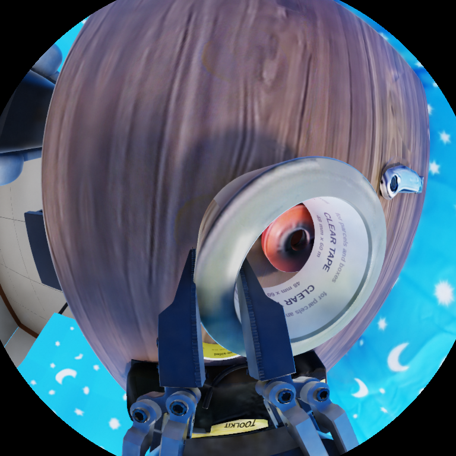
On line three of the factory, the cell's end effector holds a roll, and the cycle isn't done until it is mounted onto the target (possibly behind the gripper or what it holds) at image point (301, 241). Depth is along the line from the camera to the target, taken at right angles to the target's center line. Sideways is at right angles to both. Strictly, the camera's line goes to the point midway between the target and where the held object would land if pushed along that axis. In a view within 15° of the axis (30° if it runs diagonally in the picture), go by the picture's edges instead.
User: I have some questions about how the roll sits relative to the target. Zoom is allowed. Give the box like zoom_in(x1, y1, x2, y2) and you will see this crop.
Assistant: zoom_in(140, 100, 380, 340)
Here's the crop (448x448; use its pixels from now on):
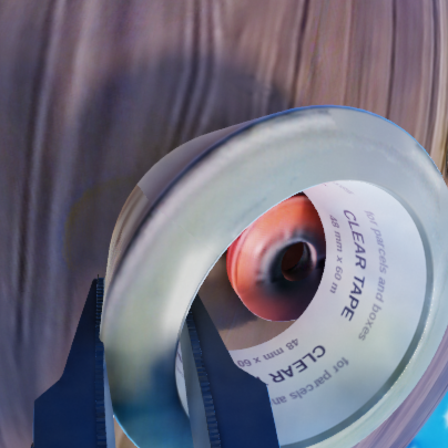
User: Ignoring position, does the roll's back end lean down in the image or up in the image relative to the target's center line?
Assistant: up
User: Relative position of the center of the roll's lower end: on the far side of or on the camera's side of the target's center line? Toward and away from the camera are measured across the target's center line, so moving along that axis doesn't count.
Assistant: camera's side
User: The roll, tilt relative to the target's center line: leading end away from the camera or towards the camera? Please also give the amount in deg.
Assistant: 4° away
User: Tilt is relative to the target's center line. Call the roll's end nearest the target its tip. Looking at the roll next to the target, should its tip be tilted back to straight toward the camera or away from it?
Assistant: Its tip should be tilted back toward the camera.
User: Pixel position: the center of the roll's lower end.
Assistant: x=246, y=267
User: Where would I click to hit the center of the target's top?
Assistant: x=301, y=263
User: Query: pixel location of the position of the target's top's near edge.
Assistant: x=257, y=220
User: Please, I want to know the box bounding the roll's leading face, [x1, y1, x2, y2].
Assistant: [107, 128, 353, 378]
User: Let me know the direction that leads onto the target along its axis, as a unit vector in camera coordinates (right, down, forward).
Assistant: [-0.13, -0.32, 0.94]
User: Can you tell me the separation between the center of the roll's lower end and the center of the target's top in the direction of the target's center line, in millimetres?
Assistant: 8.8
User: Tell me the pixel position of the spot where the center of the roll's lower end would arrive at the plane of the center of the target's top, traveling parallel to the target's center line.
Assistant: x=239, y=259
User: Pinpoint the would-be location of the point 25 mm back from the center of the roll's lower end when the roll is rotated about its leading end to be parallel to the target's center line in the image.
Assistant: x=271, y=295
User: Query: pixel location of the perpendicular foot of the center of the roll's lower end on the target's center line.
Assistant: x=310, y=270
